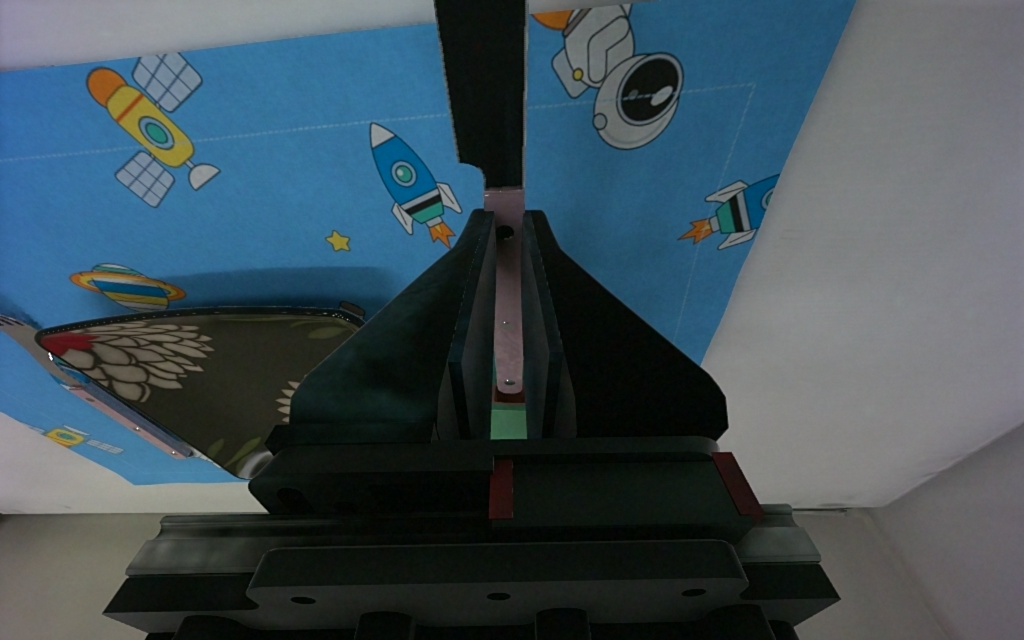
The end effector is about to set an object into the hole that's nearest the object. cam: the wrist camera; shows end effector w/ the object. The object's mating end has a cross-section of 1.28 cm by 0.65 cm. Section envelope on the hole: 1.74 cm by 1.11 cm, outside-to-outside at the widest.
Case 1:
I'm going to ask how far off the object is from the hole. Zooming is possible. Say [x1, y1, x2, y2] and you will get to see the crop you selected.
[460, 330, 560, 430]
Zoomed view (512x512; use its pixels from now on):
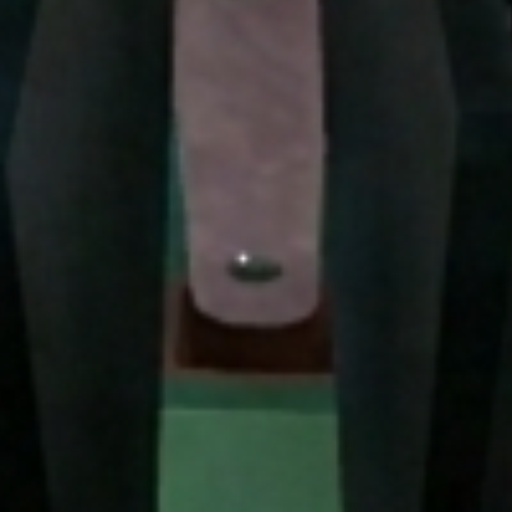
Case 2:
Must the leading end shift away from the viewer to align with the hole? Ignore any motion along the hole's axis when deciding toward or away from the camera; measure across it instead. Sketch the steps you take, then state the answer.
Leading end at (257, 299), hole at (261, 327)
Gap along the axis ≈ 2.7 mm
Pushed straight in, it lands at (258, 315)
Its miss has a component of 12.7 px away from the viewer
Scale that way ≈ 7.97 px/mm
Offset = 12.7 / 7.97 = 1.6 mm
So: No
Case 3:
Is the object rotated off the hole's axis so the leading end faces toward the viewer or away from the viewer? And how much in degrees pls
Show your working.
If it were straight, the object would be seen about 36° from end-on
It's seen about 28° from end-on
Its rear end leans 36 - 28 = 8° toward the viewer, so its leading end points away from the viewer
So: 8 degrees away
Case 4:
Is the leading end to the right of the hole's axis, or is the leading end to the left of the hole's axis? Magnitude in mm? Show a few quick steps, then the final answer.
Leading end at (257, 299), hole at (261, 327)
Gap along the axis ≈ 2.7 mm
Pushed straight in, it lands at (258, 315)
Its miss has a component of 3.0 px to the left
Scale that way ≈ 9.6 px/mm
Offset = 3.0 / 9.6 = 0.3 mm
So: 0.3 mm left
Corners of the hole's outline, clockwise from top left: (183, 282), (346, 286), (344, 375), (173, 370)
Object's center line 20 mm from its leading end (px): (254, 198)
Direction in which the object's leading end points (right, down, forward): [0.01, 0.63, 0.78]
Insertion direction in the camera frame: [0.02, 0.73, 0.68]
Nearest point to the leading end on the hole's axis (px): (261, 312)
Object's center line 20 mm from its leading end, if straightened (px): (252, 174)
